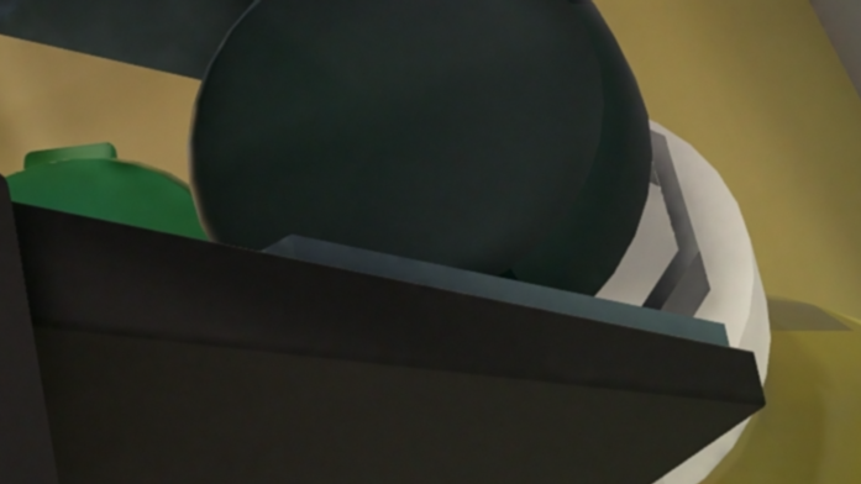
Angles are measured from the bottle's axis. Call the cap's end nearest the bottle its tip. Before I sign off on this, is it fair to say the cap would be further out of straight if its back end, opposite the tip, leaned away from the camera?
No
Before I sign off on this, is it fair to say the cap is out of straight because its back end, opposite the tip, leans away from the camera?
No
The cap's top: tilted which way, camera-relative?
Toward the camera.
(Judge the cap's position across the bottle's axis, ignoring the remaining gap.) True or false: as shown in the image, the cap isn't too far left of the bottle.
False
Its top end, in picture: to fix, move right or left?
right
